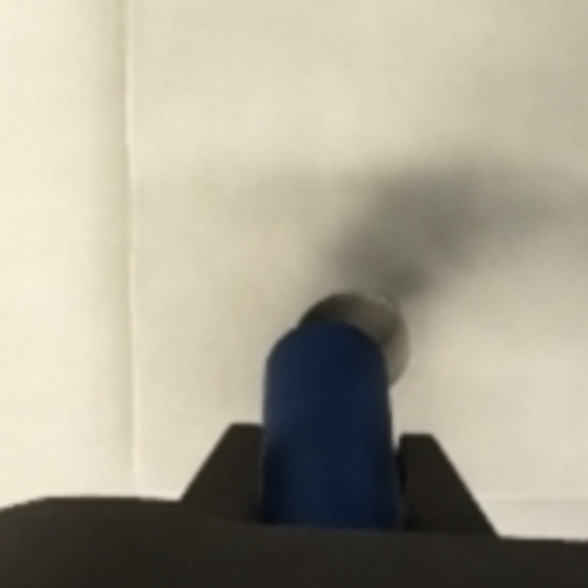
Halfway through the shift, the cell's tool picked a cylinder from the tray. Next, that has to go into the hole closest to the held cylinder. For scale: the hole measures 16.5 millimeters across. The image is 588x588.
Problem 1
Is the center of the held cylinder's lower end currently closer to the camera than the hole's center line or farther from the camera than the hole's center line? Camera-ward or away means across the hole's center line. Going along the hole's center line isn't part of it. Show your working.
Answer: Leading end at x=325, y=371, hole at x=352, y=347
Gap along the axis ≈ 11.1 mm
Pushed straight in, it lands at x=324, y=336
Its miss has a component of 12.6 px closer to the camera
Scale that way ≈ 6.44 px/mm
Offset = 12.6 / 6.44 = 2.0 mm
Answer: closer
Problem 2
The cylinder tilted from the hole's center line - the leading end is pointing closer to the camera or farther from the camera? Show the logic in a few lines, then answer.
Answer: If it were straight, the cylinder would be seen about 27° from end-on
It's seen about 33° from end-on
Its tail end leans 33 - 27 = 6° farther from the camera, so its leading end points closer to the camera
Answer: closer
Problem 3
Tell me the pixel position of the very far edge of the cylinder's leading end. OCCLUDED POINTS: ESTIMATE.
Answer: x=328, y=423
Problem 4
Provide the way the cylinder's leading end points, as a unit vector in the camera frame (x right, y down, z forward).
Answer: [-0.04, -0.43, 0.90]
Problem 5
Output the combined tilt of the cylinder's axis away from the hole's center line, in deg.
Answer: 6°
